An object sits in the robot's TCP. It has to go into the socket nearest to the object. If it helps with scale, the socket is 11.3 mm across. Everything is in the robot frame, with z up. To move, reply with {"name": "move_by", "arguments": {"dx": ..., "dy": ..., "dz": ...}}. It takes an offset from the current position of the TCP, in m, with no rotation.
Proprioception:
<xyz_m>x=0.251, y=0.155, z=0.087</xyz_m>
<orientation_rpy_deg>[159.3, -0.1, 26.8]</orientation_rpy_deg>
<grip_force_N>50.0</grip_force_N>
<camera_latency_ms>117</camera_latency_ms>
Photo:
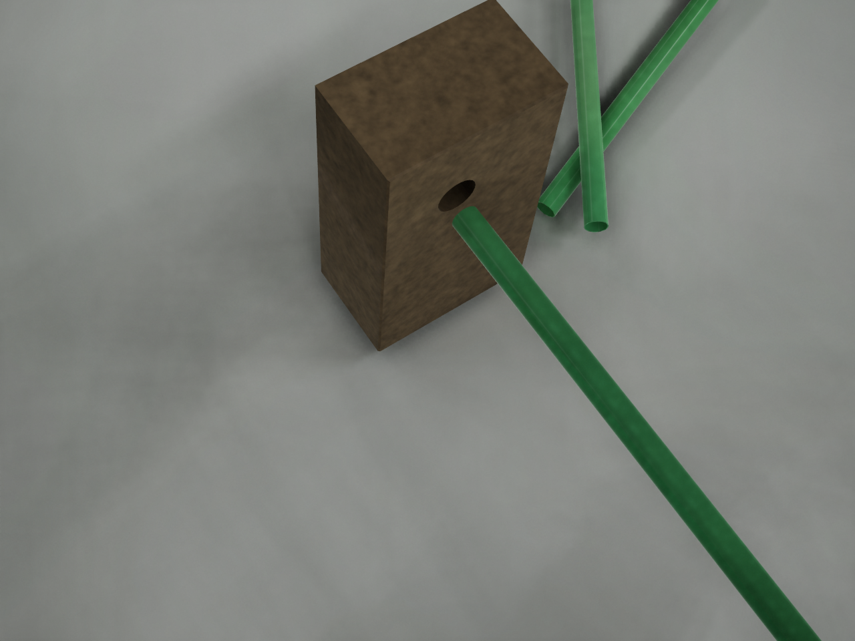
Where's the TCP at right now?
x=0.251, y=0.155, z=0.087
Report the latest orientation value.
[159.3, -0.1, 26.8]
